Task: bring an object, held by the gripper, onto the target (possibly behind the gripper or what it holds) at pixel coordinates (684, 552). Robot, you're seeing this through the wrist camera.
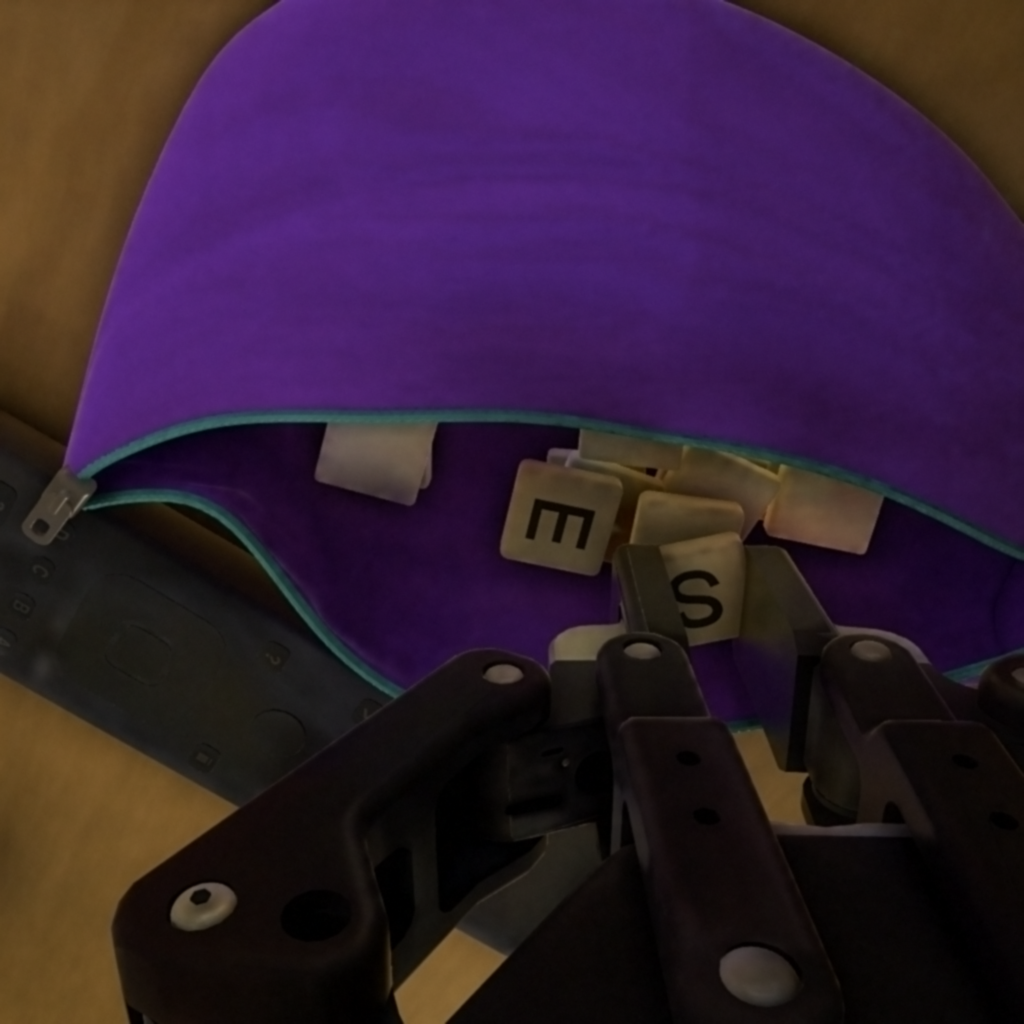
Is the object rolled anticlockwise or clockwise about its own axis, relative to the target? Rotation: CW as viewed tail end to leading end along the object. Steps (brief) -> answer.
Across its leading end, its midline runs from (639, 597) to (745, 576)
Matched to the target, that would run from (639, 580) to (744, 593)
So it's rolled about 21° anticlockwise
=> anticlockwise

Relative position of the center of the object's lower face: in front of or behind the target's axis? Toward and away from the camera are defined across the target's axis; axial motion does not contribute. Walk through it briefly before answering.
Leading end at (692, 586), target at (684, 552)
Gap along the axis ≈ 6.8 mm
Pushed straight on, it lands at (686, 568)
Its miss has a component of 15.7 px away from the viewer
Scale that way ≈ 4.82 px/mm
Offset = 15.7 / 4.82 = 3.3 mm
=> behind

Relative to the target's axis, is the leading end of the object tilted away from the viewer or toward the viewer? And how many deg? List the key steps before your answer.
If it were straight, the object would be seen about 31° from end-on
It's seen about 30° from end-on
Its tail end leans 31 - 30 = 1° toward the viewer, so its leading end points away from the viewer
=> away, 1°

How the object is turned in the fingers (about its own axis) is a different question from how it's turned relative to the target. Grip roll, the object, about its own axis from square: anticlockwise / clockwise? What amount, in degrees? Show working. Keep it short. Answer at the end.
Across its leading end, its midline runs from (639, 597) to (745, 576)
Square in the fingers, that would run from (638, 585) to (745, 587)
So it's rolled about 14° anticlockwise
=> anticlockwise, 14°

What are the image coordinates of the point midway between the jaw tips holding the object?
(693, 596)

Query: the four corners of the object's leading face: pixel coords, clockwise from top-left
(629, 550), (737, 528), (752, 621), (648, 641)

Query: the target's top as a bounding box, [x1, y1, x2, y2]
[623, 498, 747, 604]

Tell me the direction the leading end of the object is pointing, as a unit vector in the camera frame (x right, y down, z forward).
[0.01, -0.40, 0.91]

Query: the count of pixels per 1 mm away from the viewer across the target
4.9

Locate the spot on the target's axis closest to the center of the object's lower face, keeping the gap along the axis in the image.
(689, 570)

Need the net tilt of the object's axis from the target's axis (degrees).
2°
